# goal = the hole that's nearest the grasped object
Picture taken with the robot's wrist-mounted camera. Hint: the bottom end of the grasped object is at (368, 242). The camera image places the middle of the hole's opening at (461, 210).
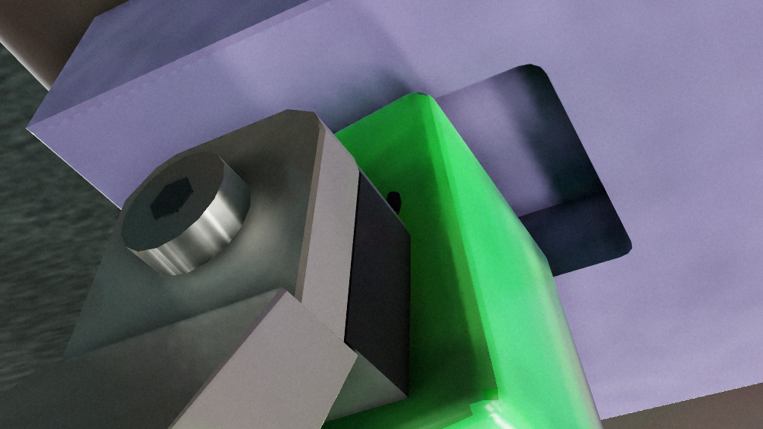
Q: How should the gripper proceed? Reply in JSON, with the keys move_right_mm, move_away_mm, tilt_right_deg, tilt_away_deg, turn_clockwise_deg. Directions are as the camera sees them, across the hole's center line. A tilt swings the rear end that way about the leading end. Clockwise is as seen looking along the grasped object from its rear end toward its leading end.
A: {"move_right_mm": 10.4, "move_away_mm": 0.3, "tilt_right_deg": -10, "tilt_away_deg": 3, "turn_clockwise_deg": 1}

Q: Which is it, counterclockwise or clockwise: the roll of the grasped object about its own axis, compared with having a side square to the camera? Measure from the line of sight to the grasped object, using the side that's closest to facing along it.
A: Counterclockwise
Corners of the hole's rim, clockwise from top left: (261, 165), (538, 58), (638, 251), (405, 320)
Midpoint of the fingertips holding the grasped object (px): (413, 325)
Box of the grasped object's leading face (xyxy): [151, 79, 552, 363]
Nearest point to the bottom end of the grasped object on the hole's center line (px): (460, 249)
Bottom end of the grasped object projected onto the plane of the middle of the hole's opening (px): (373, 204)
